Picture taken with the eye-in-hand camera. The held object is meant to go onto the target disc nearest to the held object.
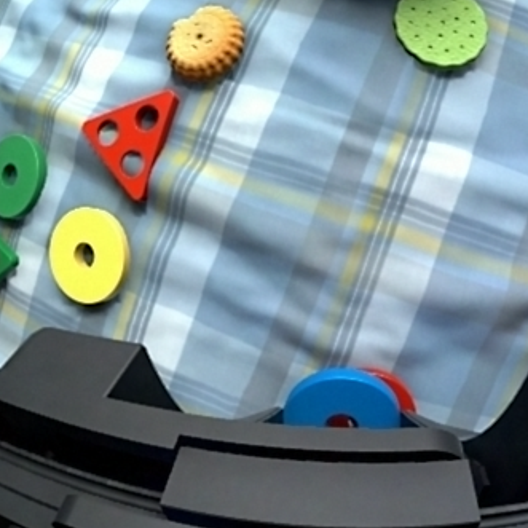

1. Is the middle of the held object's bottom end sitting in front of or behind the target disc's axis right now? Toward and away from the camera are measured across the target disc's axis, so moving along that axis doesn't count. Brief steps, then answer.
Leading end at (341, 416), target disc at (363, 421)
Gap along the axis ≈ 12.5 mm
Pushed straight on, it lands at (342, 404)
Its miss has a component of 16.3 px toward the viewer
Scale that way ≈ 2.11 px/mm
Offset = 16.3 / 2.11 = 7.7 mm
So: in front
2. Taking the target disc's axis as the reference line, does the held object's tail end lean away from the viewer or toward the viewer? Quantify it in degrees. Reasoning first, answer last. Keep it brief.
Leading end at (341, 416)
10 mm back along its center line: (341, 430)
If it were straight, that would be at (340, 426)
The difference has a component of 4.4 px away from the viewer
At about 2.35 px/mm, that's 4.4 / 2.35 = 1.9 mm
Its tail end leans asin(1.9 / 10) = 11° that way, so its leading end points toward the viewer
So: 11 degrees away
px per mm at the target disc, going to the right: 2.4
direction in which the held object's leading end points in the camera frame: [0.03, -0.06, 1.00]
